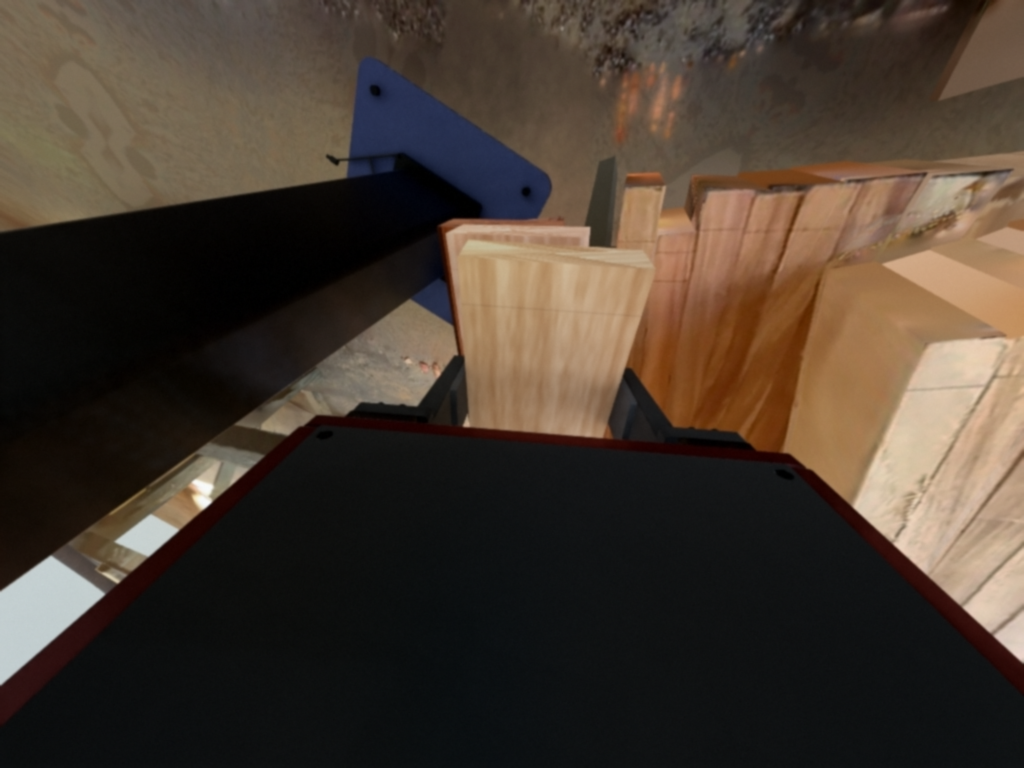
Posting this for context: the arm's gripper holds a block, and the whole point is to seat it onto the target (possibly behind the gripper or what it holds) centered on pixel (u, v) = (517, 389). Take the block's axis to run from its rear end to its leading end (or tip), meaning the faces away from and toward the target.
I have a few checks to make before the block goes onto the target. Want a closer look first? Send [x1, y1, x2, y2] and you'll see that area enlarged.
[370, 120, 870, 620]
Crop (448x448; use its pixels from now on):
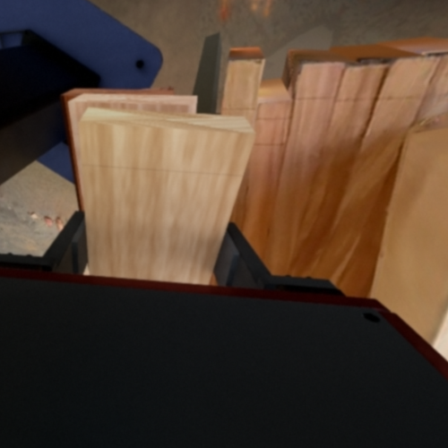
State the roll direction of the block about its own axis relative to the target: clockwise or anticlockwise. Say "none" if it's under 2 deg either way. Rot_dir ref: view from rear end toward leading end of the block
Clockwise
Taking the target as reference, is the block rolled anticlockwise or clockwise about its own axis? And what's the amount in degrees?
Clockwise, 5.0 deg
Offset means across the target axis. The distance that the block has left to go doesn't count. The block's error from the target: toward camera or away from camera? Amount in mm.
Toward camera, 9.2 mm.
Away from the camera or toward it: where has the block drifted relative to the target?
Toward it
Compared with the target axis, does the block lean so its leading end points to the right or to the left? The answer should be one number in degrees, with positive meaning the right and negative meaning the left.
-13.2
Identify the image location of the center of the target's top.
(131, 241)
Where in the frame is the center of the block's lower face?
(148, 260)
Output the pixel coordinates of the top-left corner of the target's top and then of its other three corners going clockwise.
(67, 101), (192, 104), (173, 331), (99, 314)
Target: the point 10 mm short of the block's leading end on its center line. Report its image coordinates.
(148, 271)
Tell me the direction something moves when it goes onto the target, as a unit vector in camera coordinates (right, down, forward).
[0.31, -0.58, 0.76]
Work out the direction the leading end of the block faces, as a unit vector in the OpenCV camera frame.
[0.08, -0.64, 0.77]
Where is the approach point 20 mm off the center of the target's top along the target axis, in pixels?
(123, 257)
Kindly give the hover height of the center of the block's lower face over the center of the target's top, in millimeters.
22.0 mm
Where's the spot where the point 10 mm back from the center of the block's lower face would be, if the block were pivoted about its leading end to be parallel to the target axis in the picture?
(144, 270)
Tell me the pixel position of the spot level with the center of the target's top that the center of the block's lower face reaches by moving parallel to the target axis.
(156, 241)
